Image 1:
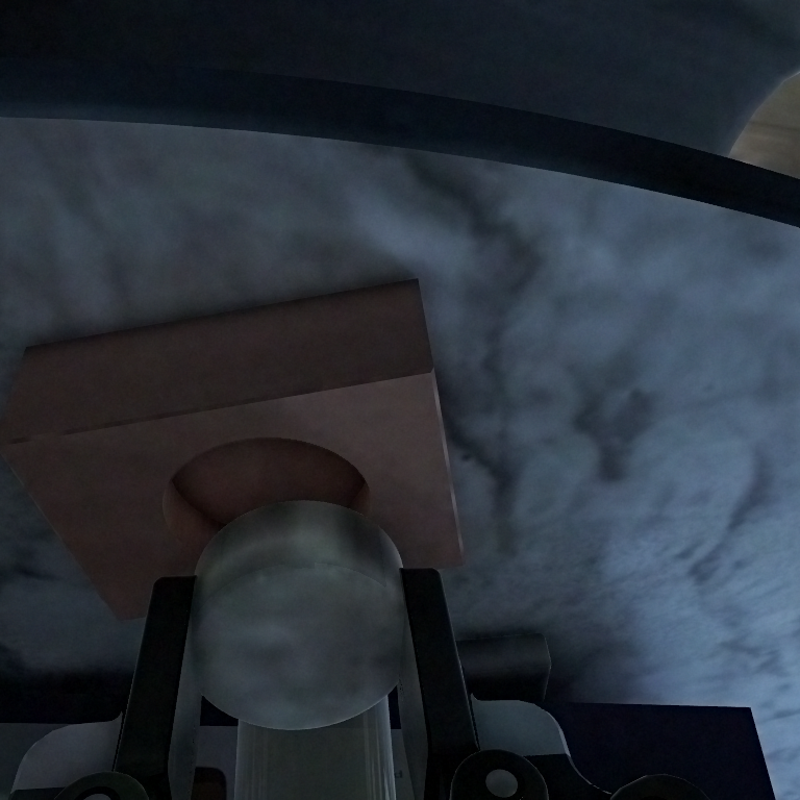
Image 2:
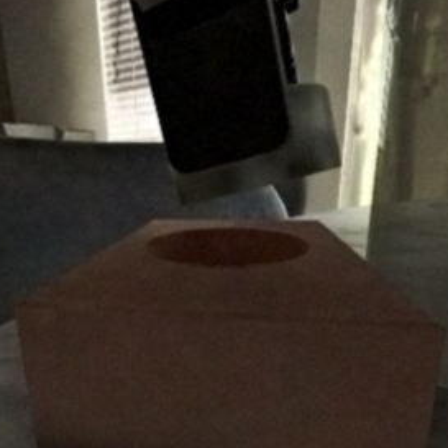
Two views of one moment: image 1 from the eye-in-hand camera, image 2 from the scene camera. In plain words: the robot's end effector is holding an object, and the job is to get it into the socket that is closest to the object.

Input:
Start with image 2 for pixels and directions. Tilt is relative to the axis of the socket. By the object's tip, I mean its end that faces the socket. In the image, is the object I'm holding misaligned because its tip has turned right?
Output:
Yes
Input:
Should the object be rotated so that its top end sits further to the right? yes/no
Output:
yes
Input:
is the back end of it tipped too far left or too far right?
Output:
left
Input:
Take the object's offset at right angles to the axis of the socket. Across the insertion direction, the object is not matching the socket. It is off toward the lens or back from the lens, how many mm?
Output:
Back from the lens, 4 mm.
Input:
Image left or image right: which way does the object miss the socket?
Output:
Image right
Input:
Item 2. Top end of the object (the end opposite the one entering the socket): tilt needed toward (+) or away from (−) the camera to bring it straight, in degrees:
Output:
4°
